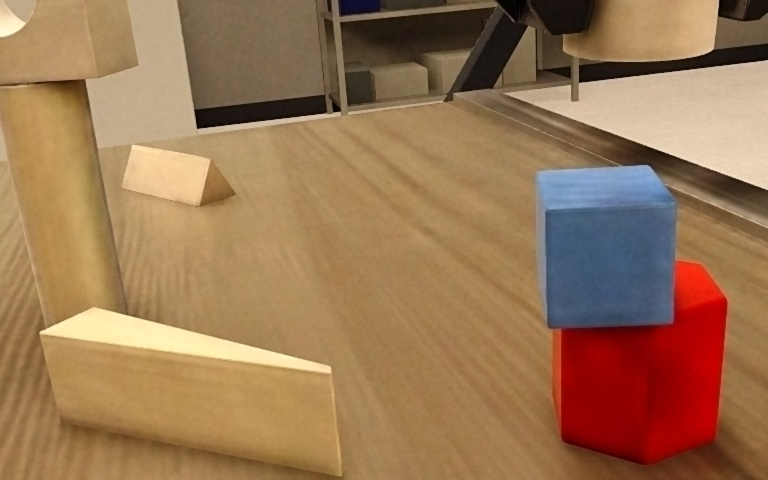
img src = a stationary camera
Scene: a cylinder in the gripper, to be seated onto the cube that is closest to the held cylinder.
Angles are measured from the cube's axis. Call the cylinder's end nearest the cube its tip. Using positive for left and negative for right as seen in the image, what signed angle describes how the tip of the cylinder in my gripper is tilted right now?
2°
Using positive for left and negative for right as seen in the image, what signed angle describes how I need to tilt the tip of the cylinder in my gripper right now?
-2°
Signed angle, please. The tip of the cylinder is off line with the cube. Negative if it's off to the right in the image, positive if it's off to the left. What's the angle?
2°
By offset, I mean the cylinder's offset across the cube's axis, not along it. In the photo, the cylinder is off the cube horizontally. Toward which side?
The right side
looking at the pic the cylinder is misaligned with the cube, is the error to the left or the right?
to the right
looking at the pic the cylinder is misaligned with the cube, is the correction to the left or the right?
to the left
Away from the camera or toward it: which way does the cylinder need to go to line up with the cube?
away
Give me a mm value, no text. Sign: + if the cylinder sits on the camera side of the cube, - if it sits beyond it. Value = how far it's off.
11.3
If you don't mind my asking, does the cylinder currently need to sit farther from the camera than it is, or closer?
farther
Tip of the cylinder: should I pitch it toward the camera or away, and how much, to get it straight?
Toward, 2°
